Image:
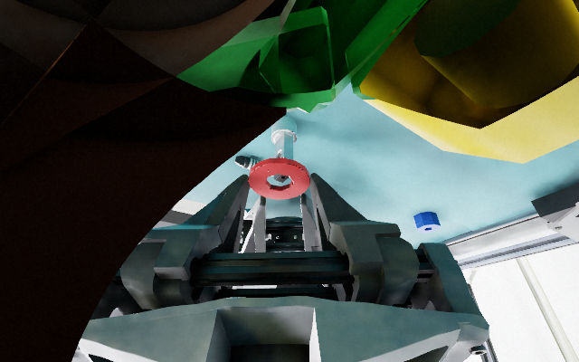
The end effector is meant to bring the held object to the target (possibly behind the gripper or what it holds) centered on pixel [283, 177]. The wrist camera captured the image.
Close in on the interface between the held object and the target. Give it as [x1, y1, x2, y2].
[220, 130, 320, 230]
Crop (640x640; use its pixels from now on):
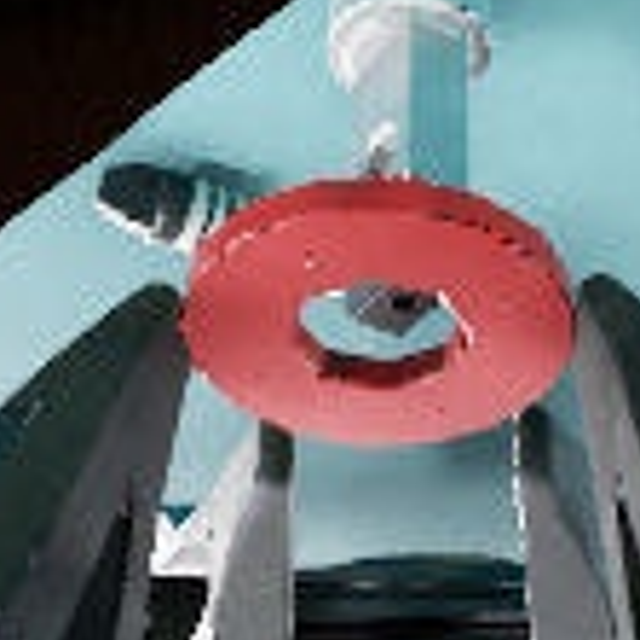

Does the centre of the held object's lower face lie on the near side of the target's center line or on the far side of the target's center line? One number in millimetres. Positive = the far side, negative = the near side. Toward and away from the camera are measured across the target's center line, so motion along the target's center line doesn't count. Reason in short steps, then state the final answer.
Leading end at (379, 304), target at (404, 304)
Gap along the axis ≈ 4.9 mm
Pushed straight on, it lands at (380, 268)
Its miss has a component of 35.6 px to the near side
Scale that way ≈ 5.05 px/mm
Offset = 35.6 / 5.05 = 7.0 mm
=> -7.0

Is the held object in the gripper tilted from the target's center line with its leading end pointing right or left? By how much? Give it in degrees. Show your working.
Leading end at (379, 304)
10 mm back along its center line: (377, 378)
If it were straight, that would be at (377, 380)
The difference has a component of 0.2 px right
At about 9.25 px/mm, that's 0.2 / 9.25 = 0.0 mm
Its back end leans asin(0.0 / 10) = 0° that way
=> 0 degrees
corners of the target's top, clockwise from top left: (346, 320), (408, 265), (464, 288), (400, 340)
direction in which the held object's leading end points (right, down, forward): [0.00, -0.80, 0.60]
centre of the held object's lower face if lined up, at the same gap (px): (403, 339)
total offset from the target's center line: 7.6 mm
